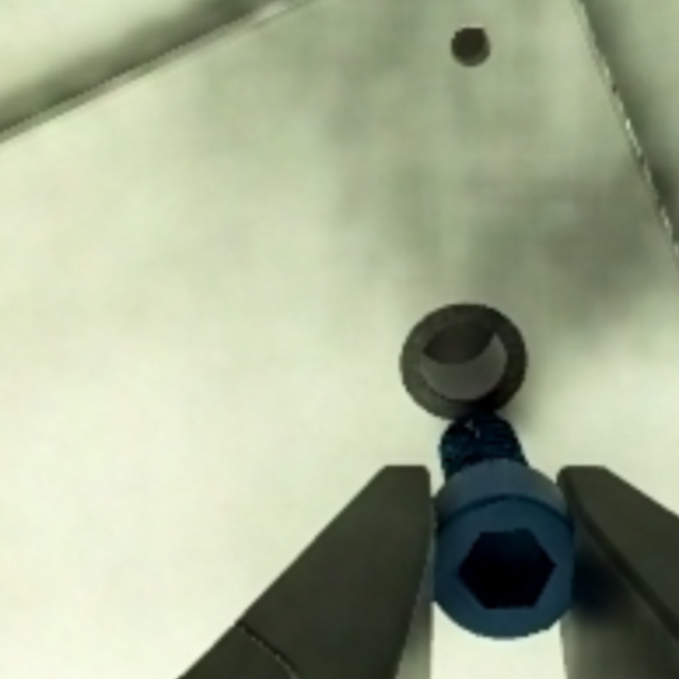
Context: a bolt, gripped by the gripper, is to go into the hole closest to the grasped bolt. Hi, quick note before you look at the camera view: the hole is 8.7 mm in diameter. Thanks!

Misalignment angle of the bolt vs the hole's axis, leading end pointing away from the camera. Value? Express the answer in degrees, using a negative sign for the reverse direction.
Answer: +8

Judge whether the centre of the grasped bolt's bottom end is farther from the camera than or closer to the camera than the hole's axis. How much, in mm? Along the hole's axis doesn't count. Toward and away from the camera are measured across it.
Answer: 8.6 mm farther

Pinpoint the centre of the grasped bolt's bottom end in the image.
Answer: [478, 447]

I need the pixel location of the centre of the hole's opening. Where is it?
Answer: [463, 363]

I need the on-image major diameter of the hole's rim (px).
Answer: 86

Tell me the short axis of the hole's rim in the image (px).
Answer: 79

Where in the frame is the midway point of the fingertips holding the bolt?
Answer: [477, 522]

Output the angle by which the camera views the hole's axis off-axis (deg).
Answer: 24

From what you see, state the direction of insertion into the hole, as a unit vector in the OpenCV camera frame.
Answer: [-0.08, -0.34, 0.94]

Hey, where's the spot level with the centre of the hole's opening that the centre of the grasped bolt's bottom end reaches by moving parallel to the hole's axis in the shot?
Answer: [476, 438]

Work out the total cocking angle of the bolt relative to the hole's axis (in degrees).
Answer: 8
